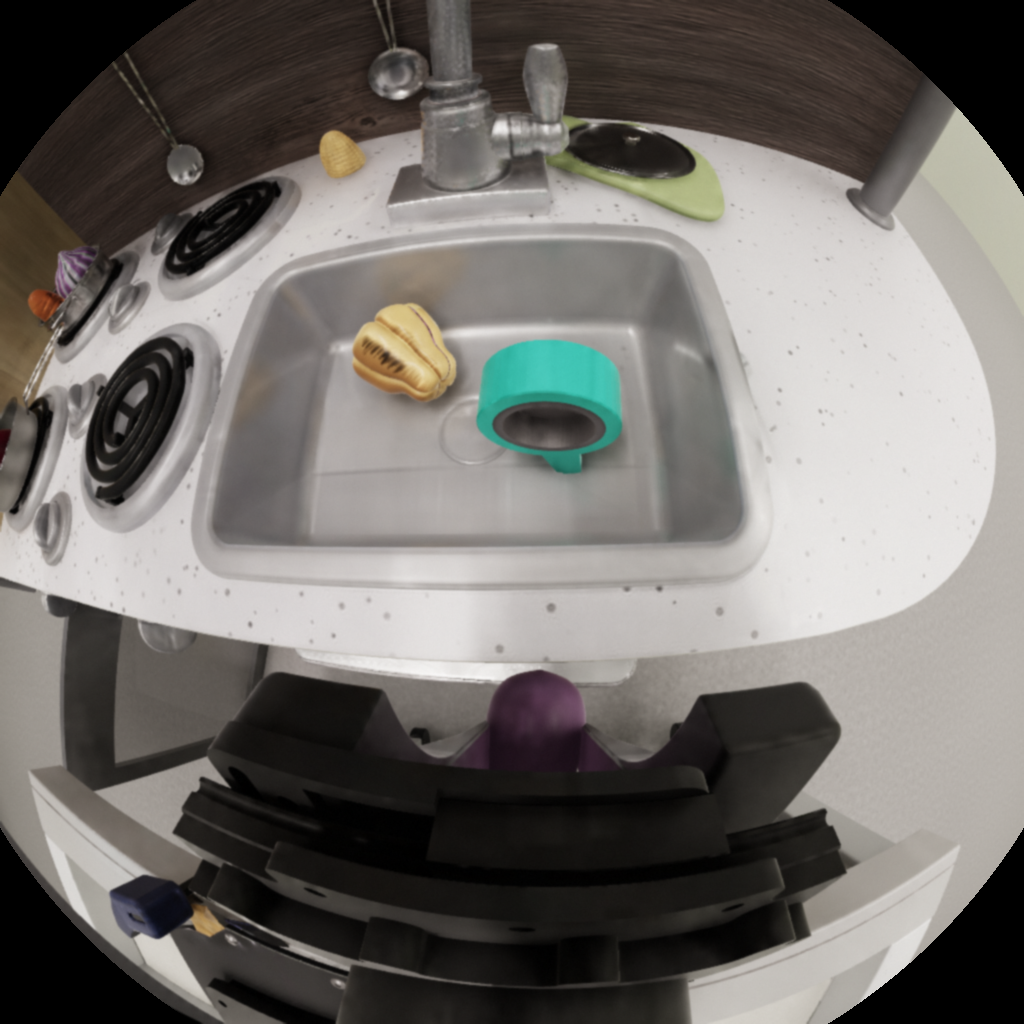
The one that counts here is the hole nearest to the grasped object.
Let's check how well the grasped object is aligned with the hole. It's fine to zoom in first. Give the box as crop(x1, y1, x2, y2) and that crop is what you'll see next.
crop(300, 310, 810, 820)
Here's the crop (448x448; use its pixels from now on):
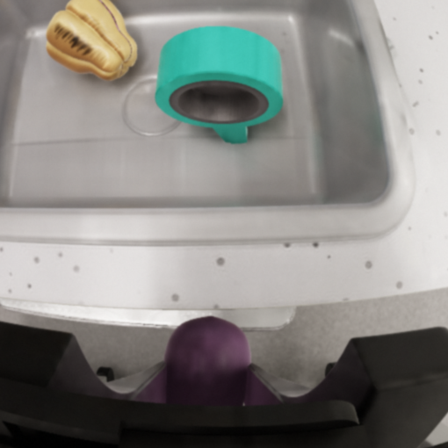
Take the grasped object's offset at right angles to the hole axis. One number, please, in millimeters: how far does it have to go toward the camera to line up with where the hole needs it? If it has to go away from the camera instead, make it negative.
+2 mm
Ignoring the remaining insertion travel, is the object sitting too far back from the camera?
Yes.
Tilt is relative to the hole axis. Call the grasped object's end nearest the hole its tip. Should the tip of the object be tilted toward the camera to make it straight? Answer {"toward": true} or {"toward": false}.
{"toward": true}
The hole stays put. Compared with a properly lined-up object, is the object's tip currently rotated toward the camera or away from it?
The tip is rotated 1.6° away from the camera.
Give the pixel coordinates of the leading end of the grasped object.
x=211, y=315
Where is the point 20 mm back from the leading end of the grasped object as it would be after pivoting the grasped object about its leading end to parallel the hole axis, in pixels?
x=208, y=359
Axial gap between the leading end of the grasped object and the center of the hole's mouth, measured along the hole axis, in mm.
96 mm
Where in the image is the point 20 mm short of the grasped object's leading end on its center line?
x=207, y=359
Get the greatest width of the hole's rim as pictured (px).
83
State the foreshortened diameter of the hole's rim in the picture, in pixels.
36
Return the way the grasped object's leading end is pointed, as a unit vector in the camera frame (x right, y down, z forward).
[0.08, -0.96, 0.27]
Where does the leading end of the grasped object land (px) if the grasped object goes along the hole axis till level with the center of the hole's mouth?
x=222, y=106
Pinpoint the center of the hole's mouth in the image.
x=218, y=104
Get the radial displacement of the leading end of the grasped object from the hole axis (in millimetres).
3
